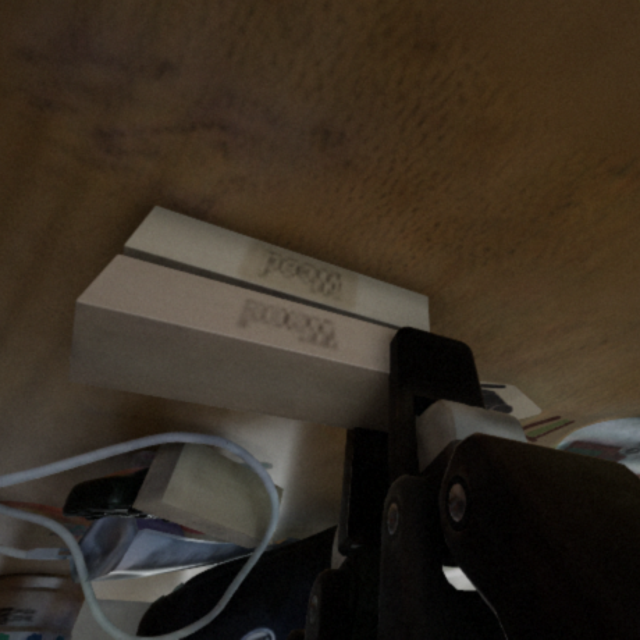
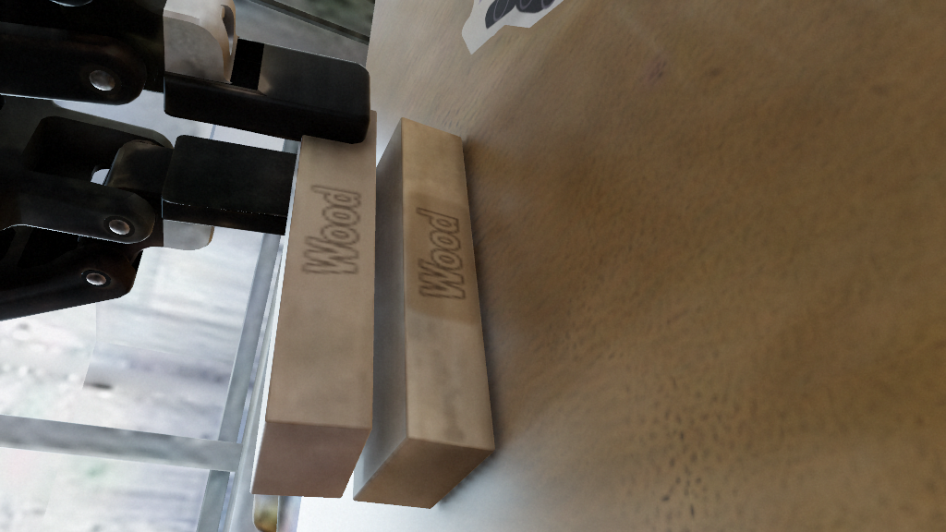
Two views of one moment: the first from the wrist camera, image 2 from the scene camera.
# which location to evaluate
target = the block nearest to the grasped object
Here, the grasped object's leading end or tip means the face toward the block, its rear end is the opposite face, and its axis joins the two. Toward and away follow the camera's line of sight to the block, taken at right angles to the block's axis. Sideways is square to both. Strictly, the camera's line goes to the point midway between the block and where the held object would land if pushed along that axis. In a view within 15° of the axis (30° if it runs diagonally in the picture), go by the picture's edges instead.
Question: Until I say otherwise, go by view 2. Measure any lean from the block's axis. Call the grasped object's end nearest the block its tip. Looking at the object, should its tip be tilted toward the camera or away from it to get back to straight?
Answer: away
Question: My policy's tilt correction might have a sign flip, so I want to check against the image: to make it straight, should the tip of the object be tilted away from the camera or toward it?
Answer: The tip should be tilted away from the camera.
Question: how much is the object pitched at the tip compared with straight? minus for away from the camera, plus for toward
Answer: +6.1°
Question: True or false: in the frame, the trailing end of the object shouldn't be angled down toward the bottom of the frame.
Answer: True
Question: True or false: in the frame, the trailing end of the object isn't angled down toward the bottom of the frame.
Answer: False
